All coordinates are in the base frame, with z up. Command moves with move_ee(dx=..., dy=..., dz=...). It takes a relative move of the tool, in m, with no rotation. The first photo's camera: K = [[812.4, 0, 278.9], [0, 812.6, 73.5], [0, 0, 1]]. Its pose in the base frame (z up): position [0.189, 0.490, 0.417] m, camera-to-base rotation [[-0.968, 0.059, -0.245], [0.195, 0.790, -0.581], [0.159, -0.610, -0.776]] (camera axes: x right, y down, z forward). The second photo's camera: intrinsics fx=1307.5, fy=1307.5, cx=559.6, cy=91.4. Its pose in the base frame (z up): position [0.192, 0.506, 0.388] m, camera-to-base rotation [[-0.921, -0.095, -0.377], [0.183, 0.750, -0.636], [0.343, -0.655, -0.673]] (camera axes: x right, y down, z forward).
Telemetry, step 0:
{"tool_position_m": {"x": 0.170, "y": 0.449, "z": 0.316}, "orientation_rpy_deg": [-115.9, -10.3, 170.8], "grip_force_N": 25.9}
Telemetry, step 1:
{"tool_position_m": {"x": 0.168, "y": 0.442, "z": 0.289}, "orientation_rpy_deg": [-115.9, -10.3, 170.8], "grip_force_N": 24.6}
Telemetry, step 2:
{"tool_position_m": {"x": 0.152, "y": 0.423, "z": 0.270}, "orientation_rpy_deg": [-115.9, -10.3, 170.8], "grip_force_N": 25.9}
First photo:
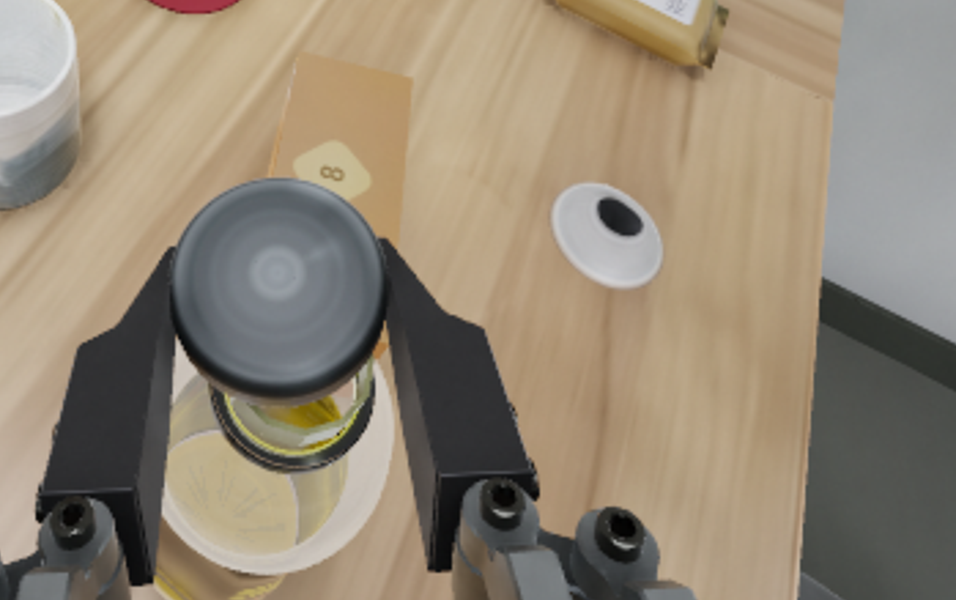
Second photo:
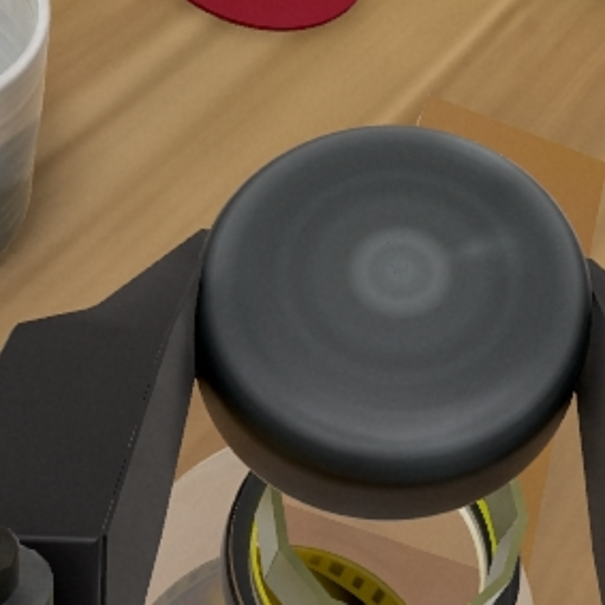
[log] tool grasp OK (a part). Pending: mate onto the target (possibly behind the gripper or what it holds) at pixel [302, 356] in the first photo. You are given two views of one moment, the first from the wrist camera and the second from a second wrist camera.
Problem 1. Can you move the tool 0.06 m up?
move_ee(dx=0.000, dy=0.000, dz=0.060)
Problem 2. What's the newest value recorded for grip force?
25.9 N
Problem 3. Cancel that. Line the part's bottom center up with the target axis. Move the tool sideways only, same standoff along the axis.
move_ee(dx=-0.013, dy=-0.001, dz=0.000)
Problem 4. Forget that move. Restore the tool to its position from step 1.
move_ee(dx=0.016, dy=0.019, dz=0.019)
